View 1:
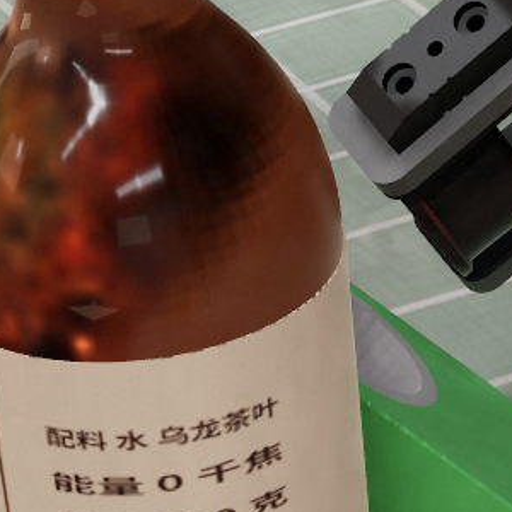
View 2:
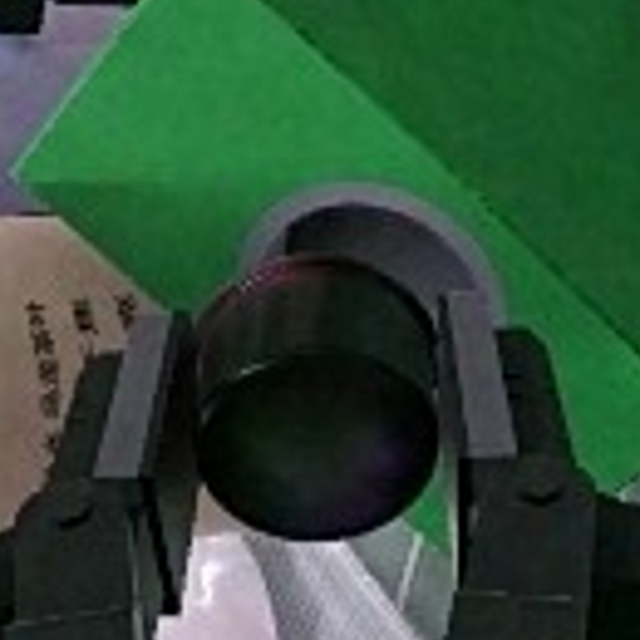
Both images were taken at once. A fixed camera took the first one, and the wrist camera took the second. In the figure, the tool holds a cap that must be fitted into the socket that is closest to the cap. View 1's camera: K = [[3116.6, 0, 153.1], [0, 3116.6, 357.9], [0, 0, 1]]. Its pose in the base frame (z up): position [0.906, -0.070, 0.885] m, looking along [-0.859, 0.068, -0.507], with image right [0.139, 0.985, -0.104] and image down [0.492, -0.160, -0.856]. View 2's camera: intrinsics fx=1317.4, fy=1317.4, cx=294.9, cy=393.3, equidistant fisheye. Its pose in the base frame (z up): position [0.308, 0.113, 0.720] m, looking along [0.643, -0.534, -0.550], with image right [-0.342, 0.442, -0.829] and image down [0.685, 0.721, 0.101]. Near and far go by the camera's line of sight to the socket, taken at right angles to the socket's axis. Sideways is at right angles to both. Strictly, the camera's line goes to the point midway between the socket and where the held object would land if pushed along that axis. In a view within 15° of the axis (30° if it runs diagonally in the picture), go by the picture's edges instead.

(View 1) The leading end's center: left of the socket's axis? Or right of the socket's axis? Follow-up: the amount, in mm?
5.2 mm left
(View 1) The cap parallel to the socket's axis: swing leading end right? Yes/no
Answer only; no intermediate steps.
yes
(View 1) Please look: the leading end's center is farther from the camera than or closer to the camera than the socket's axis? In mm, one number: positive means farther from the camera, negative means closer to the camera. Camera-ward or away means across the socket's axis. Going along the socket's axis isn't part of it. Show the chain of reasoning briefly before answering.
View 1: leading end at (405, 204), socket at (343, 327)
View 2: leading end at (315, 359), socket at (368, 309)
Let g be the gap along the axis, d the offset away from view 1's camera, and s the offset to the right in view 1
s ≈ -5.2 mm
In view 1 it looks 24.1 mm out along the axis: 0.96 g + 0.29 d = 24.1
In view 2 it looks 9.3 mm out along the axis: 0.58 g - 0.74 d + 0.35 s = 9.3
Solving: g = 24.0 mm, d = 3.8 mm
Answer: 3.8
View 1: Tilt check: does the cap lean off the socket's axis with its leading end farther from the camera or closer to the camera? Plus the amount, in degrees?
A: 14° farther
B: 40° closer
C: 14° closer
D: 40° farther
C
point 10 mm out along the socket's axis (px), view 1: (377, 285)
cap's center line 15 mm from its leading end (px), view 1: (471, 151)
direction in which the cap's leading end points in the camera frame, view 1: [-0.77, 0.62, 0.11]
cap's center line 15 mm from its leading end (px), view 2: (315, 428)
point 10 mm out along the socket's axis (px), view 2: (349, 344)
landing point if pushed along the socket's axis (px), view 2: (364, 272)
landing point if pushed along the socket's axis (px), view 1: (325, 304)
